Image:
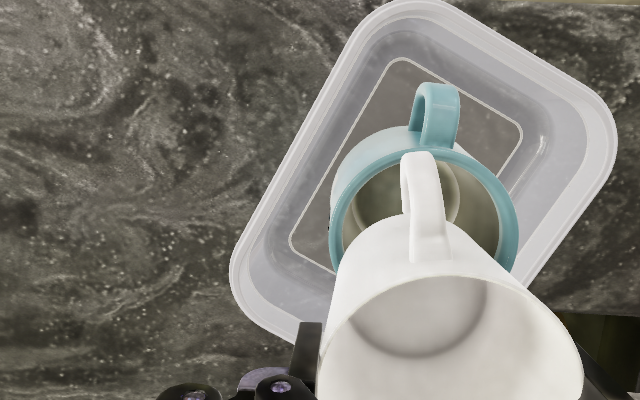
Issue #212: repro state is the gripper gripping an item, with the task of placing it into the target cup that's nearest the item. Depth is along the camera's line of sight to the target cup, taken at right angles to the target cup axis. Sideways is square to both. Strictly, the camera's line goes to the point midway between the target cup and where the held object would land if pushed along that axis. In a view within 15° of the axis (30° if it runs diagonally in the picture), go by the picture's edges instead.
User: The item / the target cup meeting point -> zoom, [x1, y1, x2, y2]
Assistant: [230, 50, 580, 400]
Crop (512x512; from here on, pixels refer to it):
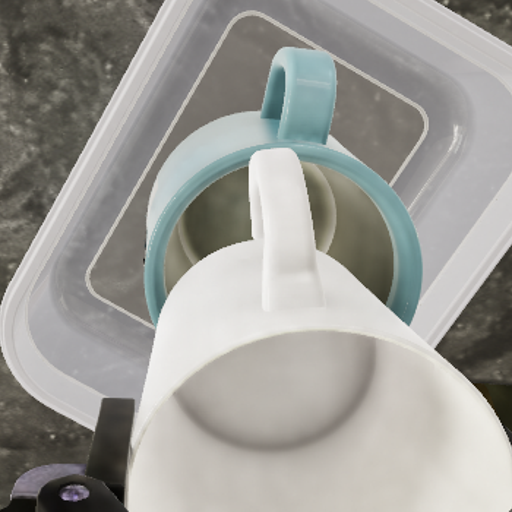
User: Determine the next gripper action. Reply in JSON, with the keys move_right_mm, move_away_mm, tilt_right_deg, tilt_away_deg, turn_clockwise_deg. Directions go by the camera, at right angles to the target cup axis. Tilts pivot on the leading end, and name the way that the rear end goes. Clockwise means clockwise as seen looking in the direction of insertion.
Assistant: {"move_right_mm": 10.7, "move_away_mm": -16.0, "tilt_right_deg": -1, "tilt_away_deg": 2, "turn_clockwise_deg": 0}
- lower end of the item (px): [265, 346]
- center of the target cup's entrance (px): [282, 280]
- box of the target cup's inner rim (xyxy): [155, 155, 411, 395]
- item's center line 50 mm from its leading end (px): [290, 426]
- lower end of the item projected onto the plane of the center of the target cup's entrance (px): [263, 339]
